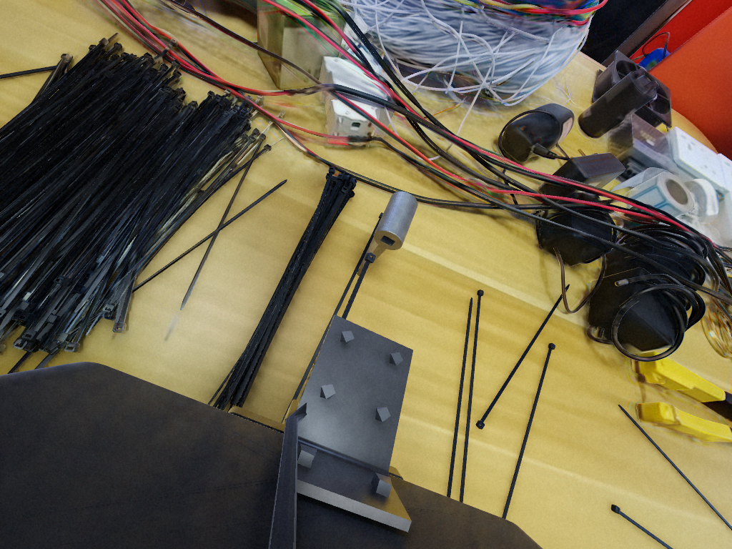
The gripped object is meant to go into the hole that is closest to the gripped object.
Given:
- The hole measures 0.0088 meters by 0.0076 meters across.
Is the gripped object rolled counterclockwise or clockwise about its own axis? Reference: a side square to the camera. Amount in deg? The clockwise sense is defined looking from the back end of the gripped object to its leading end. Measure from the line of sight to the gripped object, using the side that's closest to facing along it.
Hard to tell from this view: probably between 50° clockwise and 5° counterclockwise. I'd look again from closer, or from another side.
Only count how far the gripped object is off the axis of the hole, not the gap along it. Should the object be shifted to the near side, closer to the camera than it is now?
No
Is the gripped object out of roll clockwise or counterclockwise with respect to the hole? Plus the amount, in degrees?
Can't tell exactly from this view: somewhere between 54° clockwise and 1° counterclockwise. I'd look again from closer, or from another side.
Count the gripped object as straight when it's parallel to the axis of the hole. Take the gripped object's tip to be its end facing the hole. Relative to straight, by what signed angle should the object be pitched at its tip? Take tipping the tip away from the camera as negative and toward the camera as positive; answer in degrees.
-8°
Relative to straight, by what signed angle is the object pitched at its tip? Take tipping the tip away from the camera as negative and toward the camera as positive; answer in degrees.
+8°
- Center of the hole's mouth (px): (387, 240)
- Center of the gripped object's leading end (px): (371, 254)
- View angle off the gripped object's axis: 67°
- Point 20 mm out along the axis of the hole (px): (377, 264)
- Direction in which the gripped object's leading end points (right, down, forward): [0.37, -0.87, 0.32]
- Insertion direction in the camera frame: [0.36, -0.82, 0.45]
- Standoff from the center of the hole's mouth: 21 mm
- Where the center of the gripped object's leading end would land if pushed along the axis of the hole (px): (382, 229)
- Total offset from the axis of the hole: 12 mm
